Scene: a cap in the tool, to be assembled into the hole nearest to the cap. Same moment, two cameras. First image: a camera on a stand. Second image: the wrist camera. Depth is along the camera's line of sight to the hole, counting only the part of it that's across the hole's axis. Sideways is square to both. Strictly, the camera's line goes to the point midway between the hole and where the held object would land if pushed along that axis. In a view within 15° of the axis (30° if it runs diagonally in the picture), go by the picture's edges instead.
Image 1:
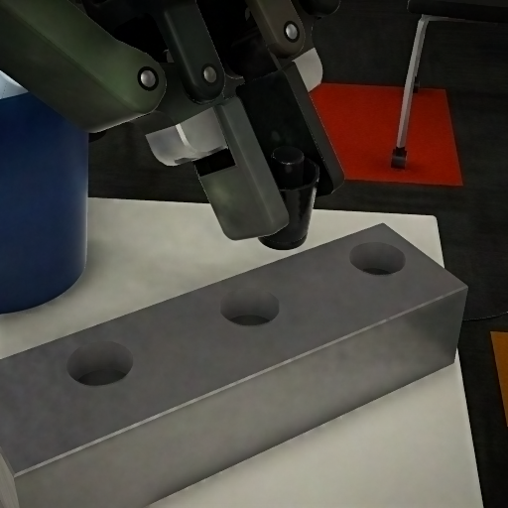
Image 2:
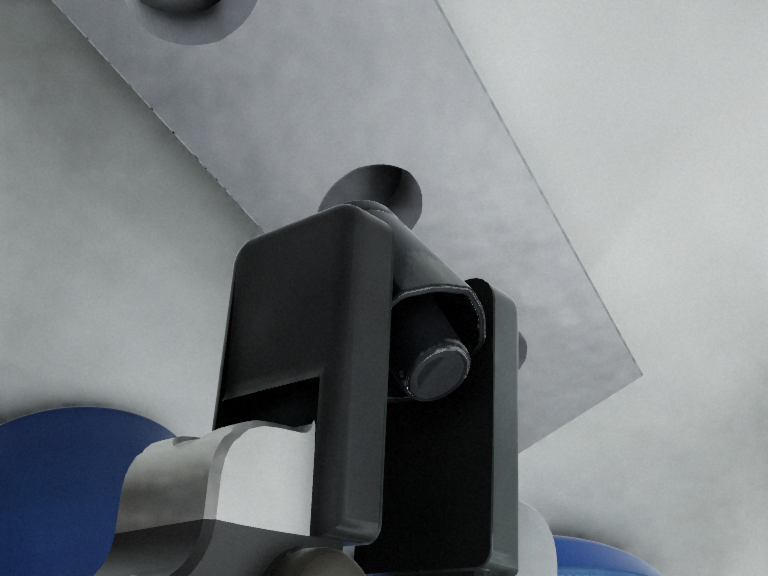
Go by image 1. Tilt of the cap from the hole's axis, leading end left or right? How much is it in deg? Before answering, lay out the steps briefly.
Leading end at [281, 234]
20 mm back along its center line: [285, 178]
If it were straight, that would be at [283, 174]
The difference has a component of 2.1 px right
At about 3.62 px/mm, that's 2.1 / 3.62 = 0.6 mm
Its back end leans asin(0.6 / 20) = 2° that way, so its leading end points left
Answer: 2 degrees left
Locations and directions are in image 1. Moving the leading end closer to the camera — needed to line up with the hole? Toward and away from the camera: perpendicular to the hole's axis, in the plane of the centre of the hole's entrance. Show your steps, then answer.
Image 1: leading end at [281, 234], hole at [249, 306]
Image 2: leading end at [350, 244], hole at [370, 211]
Let g be the gap along the axis, d the offset away from image 1's camera, and s the offset to the right in image 1
s ≈ 8.7 mm
In image 1 it looks 20.9 mm out along the axis: 0.78 g + 0.62 d - 0.01 s = 20.9
In image 2 it looks -4.7 mm across the axis (right is positive): -0.89 d + 0.45 s = -4.7
Solving: g = 19.2 mm, d = 9.7 mm
Answer: yes
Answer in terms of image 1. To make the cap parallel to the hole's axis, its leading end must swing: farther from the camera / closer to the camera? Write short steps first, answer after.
If it were straight, the cap would be seen about 56° from end-on
It's seen about 51° from end-on
Its back end leans 56 - 51 = 5° closer to the camera, so its leading end points farther from the camera
Answer: closer
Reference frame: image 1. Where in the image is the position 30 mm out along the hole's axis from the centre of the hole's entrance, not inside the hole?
[250, 220]
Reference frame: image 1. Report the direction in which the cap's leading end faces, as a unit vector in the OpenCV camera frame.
[-0.04, 0.76, 0.64]
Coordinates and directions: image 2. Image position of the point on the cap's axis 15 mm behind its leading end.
[393, 309]
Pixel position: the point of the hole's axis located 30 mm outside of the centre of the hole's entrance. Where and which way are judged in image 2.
[435, 331]
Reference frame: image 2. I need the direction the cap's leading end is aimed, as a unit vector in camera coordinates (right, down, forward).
[-0.39, -0.58, 0.72]
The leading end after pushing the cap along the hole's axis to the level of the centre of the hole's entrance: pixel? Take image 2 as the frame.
[314, 172]
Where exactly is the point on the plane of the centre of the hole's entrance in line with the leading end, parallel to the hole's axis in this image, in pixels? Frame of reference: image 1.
[279, 287]
